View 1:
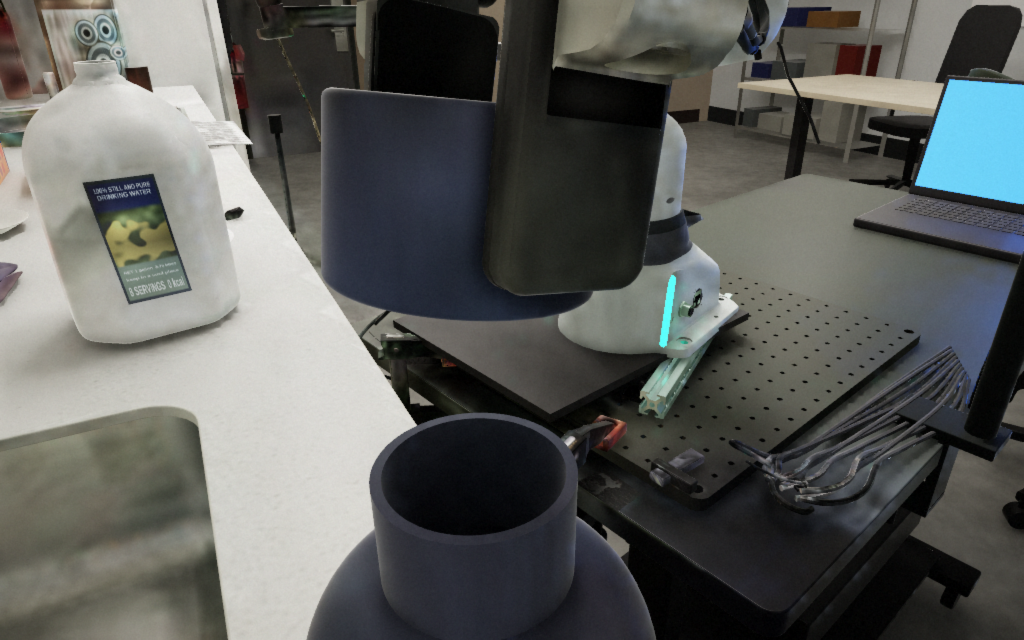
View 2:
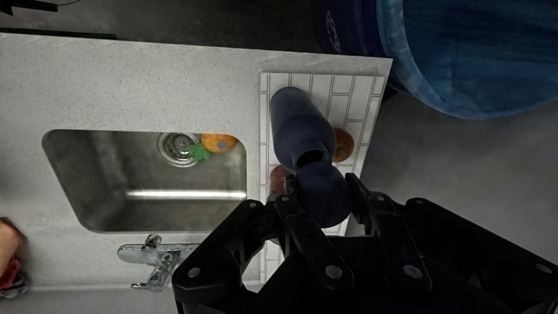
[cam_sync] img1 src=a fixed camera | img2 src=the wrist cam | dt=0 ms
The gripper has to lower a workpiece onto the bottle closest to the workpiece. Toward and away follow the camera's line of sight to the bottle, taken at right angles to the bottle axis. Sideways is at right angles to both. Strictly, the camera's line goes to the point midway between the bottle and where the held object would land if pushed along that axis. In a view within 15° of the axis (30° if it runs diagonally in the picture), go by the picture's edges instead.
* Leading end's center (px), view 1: (459, 281)
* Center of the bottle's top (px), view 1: (474, 469)
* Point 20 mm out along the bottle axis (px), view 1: (469, 370)
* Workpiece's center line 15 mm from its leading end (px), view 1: (465, 185)
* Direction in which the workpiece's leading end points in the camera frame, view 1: [-0.09, 0.95, 0.31]
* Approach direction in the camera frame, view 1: [0.01, 0.90, 0.43]
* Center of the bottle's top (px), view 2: (313, 165)
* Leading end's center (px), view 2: (317, 185)
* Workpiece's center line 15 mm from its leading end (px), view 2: (320, 194)
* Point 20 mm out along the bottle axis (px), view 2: (317, 176)
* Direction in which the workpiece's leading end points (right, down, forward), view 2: [0.00, -0.33, 0.94]
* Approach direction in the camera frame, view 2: [-0.07, -0.47, 0.88]
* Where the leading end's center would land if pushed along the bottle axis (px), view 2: (309, 164)
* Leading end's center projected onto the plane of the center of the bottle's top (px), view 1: (467, 457)
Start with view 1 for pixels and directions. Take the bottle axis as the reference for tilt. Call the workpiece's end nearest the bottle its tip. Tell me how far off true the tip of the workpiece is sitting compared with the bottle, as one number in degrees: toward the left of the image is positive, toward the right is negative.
6°
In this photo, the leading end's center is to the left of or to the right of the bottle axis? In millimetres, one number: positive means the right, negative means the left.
-1.0
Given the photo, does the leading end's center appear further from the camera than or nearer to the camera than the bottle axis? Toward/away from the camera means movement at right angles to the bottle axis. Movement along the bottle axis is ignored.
Further
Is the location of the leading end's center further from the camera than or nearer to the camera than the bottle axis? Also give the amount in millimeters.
3.6 mm further
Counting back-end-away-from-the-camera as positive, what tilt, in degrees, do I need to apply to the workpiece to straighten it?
-7 degrees
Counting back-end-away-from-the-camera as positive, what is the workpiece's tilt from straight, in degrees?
7 degrees
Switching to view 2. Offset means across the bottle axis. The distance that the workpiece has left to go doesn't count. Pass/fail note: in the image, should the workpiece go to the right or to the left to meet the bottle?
To the right
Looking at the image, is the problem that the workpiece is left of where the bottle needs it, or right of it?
It's left of it.
